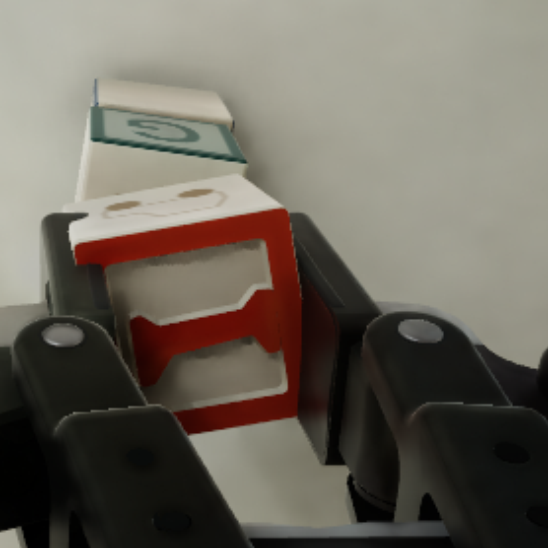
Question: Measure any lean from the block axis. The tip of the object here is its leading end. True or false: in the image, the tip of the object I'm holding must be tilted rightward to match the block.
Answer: True
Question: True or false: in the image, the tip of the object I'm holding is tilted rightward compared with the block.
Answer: False
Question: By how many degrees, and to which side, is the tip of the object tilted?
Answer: 6° to the left
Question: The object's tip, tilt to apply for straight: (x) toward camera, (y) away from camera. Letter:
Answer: x
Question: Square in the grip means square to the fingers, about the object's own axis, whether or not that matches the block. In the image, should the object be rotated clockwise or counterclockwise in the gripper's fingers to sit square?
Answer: clockwise
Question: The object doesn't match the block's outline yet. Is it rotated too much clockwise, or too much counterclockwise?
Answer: It's rotated too much counterclockwise.
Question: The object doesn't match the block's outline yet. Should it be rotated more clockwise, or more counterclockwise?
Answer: It should be rotated more clockwise.
